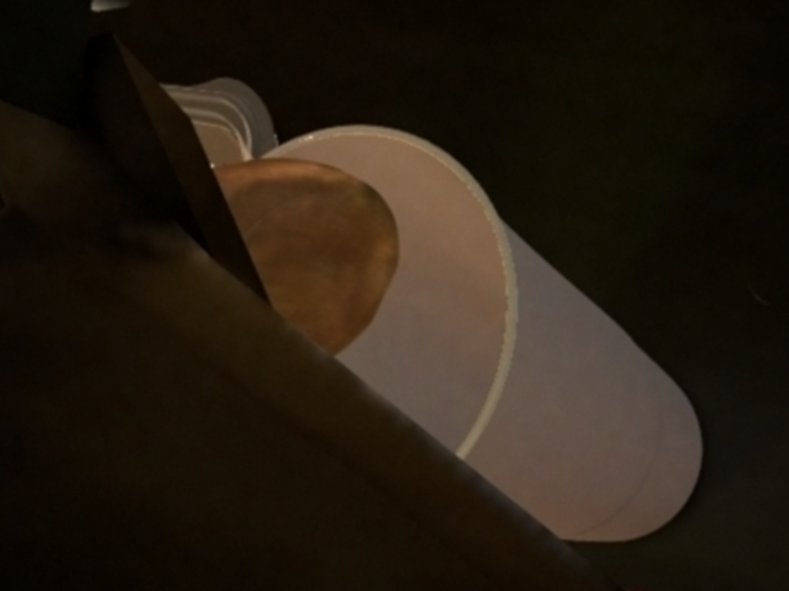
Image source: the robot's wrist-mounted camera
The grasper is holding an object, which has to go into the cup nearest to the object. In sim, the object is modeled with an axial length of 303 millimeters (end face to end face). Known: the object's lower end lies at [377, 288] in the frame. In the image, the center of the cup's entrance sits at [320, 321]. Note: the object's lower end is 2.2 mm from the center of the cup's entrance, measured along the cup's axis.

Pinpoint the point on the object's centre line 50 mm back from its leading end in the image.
[263, 272]
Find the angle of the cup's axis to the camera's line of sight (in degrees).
36 degrees
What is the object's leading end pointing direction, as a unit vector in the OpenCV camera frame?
[0.55, 0.11, 0.83]
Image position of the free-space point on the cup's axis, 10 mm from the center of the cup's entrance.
[296, 310]
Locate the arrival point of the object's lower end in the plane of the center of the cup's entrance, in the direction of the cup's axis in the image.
[381, 291]
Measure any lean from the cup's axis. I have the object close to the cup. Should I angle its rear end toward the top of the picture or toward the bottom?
Top
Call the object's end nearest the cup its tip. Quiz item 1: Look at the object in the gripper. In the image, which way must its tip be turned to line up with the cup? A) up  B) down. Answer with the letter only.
B
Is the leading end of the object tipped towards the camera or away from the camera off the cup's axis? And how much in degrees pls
Away, 9 degrees
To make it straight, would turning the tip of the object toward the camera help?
Yes
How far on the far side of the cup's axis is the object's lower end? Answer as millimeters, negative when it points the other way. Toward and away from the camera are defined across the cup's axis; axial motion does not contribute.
-12.3
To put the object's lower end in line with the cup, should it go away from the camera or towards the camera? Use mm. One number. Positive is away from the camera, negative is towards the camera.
12.3
